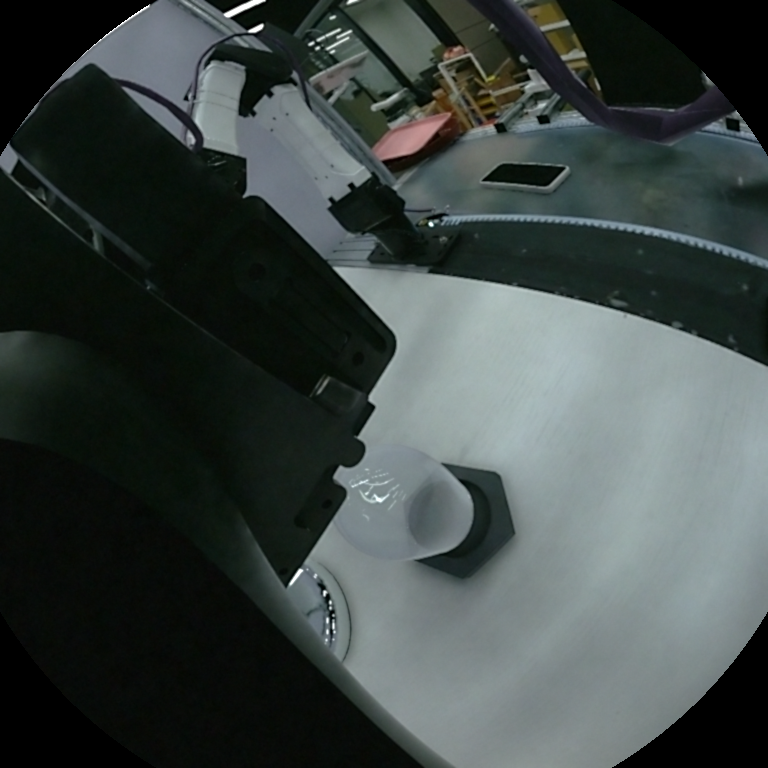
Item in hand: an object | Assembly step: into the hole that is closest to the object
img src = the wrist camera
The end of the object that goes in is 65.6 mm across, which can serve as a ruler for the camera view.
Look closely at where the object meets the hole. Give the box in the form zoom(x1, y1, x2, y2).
zoom(290, 390, 530, 630)
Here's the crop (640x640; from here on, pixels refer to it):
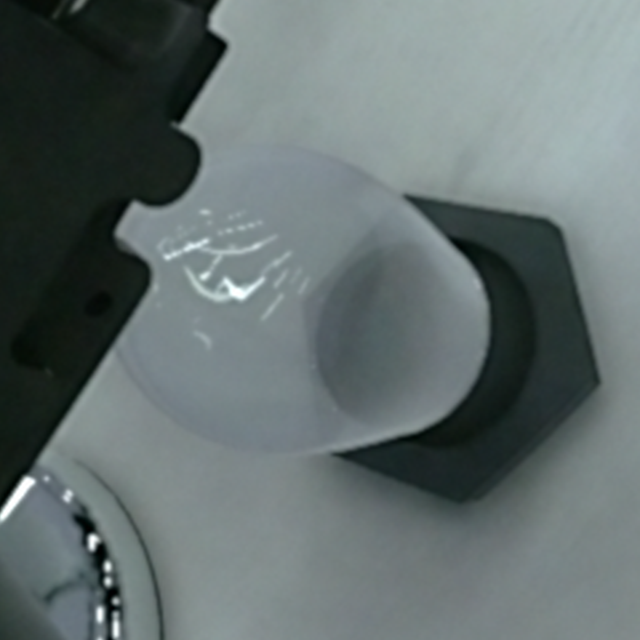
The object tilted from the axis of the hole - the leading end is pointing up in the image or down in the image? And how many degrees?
0 degrees
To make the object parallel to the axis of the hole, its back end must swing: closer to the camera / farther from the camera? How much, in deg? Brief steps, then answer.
If it were straight, the object would be seen about 29° from end-on
It's seen about 31° from end-on
Its back end leans 31 - 29 = 2° farther from the camera, so its leading end points closer to the camera
So: closer, 2 degrees
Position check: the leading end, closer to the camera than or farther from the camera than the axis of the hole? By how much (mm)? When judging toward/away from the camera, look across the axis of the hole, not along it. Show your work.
Leading end at (395, 333), hole at (431, 341)
Gap along the axis ≈ 6.8 mm
Pushed straight in, it lands at (405, 336)
Its miss has a component of 26.4 px farther from the camera
Scale that way ≈ 2.89 px/mm
Offset = 26.4 / 2.89 = 9.1 mm
So: farther, 9.1 mm
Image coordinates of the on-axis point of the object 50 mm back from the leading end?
(296, 305)
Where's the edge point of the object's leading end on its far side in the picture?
(316, 312)
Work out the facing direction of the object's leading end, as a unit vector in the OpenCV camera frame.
[0.63, 0.47, 0.62]
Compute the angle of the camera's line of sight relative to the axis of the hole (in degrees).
26 degrees
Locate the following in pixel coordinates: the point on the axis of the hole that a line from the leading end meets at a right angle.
(421, 339)
